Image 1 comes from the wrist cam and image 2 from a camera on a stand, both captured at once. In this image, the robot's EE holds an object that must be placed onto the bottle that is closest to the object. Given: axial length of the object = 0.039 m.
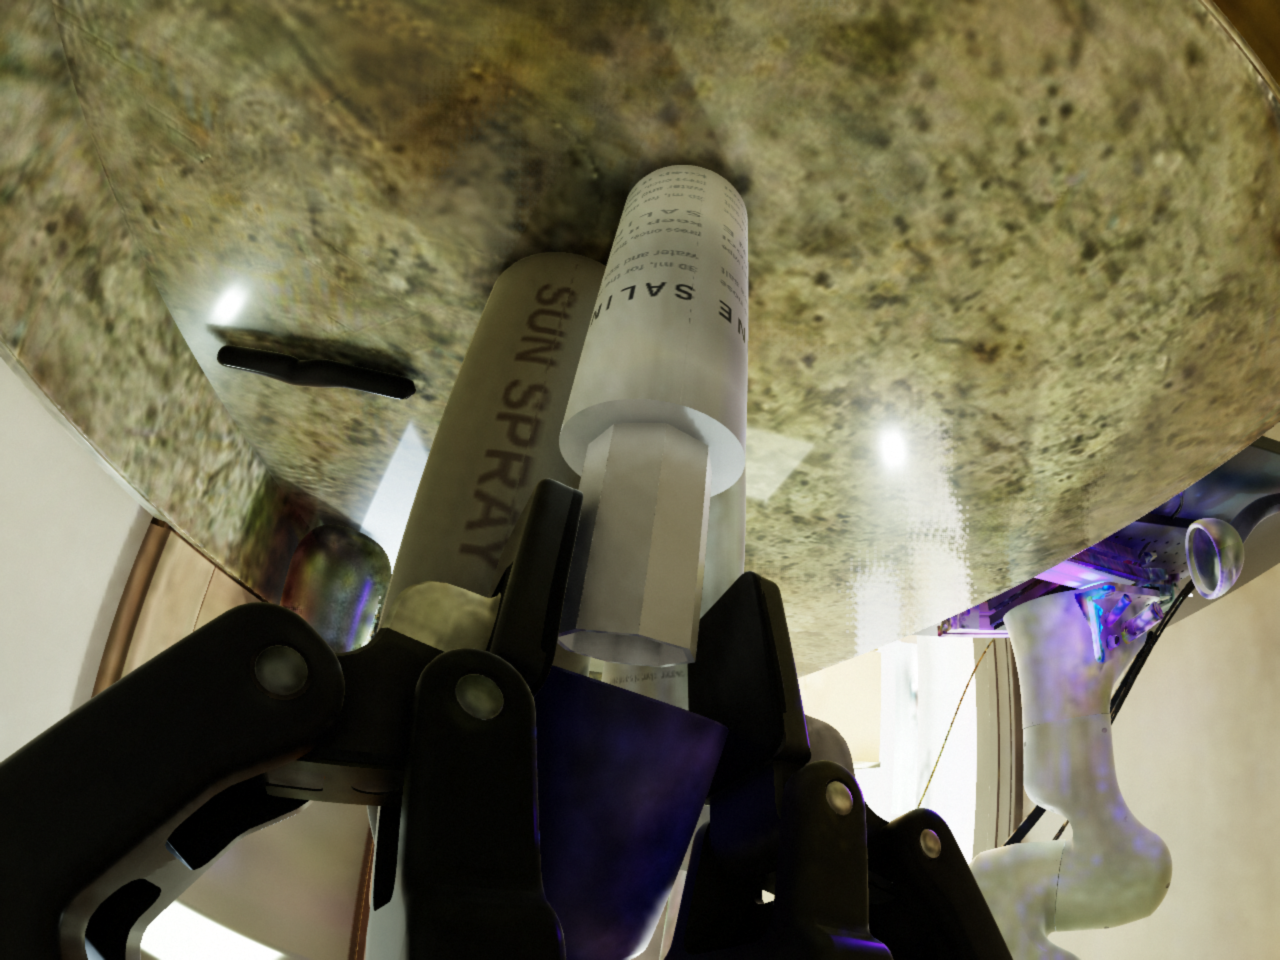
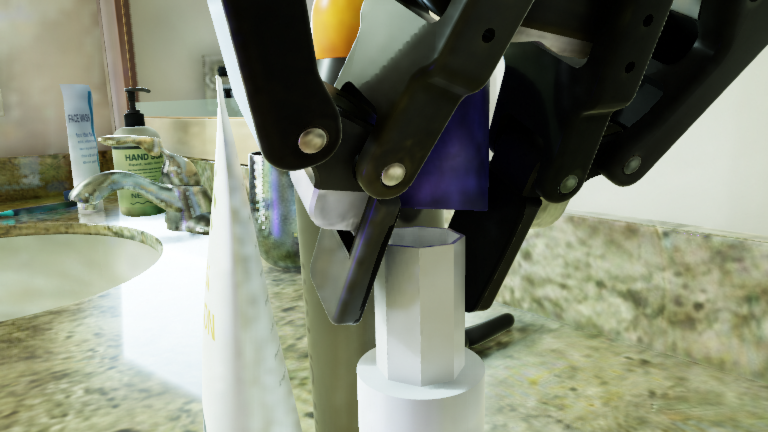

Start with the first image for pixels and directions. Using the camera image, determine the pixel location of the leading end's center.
(619, 695)

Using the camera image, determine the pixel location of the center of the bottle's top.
(622, 650)

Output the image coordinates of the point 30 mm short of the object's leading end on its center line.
(556, 870)

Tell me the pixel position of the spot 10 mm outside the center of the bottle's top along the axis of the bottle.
(613, 711)

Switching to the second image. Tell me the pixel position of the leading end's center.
(418, 208)

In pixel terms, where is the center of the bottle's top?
(418, 236)

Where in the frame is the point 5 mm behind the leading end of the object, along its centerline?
(418, 189)

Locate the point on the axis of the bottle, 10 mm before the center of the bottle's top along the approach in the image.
(418, 198)

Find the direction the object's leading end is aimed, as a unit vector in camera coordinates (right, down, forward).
[-0.03, 1.00, 0.01]

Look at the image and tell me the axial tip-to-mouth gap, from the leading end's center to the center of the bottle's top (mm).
7.3 mm

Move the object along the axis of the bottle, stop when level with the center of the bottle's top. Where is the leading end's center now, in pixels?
(418, 236)

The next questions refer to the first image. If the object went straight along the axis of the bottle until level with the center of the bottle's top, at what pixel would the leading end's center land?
(625, 650)

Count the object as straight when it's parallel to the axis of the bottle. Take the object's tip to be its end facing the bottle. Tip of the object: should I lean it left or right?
Left.

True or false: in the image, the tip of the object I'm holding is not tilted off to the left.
True

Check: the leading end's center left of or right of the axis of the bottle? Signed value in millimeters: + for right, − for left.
0.5

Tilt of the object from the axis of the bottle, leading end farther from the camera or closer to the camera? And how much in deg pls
Closer, 4°

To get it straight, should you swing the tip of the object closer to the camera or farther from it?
farther

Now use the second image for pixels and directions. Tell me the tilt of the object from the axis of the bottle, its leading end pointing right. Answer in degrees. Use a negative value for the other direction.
-3
